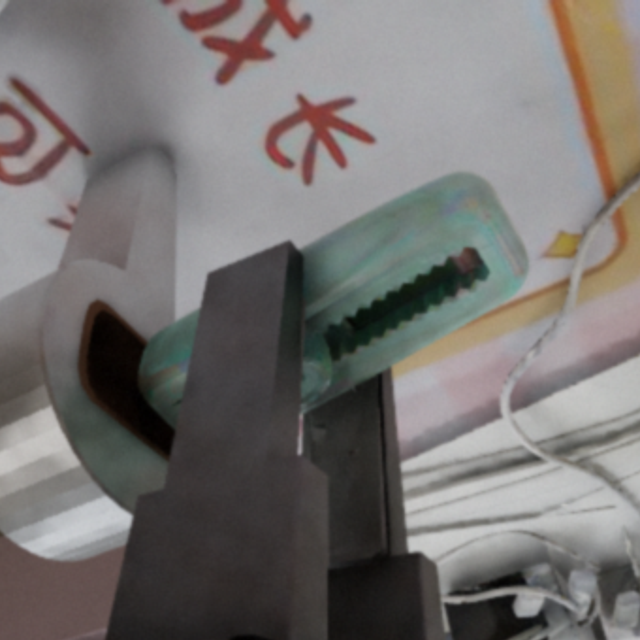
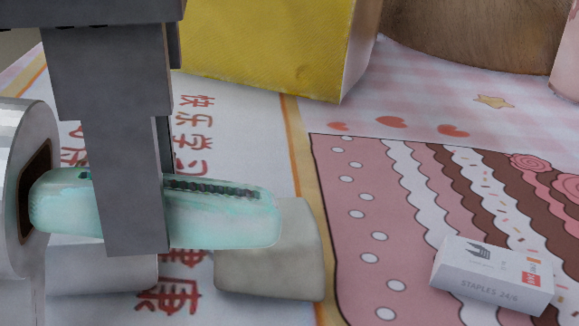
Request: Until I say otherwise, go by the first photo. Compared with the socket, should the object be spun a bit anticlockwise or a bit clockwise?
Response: anticlockwise
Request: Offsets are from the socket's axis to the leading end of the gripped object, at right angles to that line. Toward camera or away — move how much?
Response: 4 mm toward the camera.
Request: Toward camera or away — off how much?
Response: 4 mm away from the camera.
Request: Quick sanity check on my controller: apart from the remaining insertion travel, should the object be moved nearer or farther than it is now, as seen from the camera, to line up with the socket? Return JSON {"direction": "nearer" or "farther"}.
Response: {"direction": "nearer"}
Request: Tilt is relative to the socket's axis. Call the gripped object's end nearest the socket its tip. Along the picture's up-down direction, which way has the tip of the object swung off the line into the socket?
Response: Downward
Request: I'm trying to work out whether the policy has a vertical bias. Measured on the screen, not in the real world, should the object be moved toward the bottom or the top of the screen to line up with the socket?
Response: Top
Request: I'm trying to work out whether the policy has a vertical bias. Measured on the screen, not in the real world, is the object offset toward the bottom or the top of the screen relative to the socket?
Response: Bottom
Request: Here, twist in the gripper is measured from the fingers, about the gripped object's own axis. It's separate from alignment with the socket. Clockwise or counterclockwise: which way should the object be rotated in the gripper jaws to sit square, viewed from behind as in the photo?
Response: Counterclockwise
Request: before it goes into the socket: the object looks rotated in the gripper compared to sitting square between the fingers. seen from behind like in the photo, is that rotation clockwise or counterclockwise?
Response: clockwise
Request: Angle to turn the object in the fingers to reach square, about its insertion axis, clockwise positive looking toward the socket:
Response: -12°
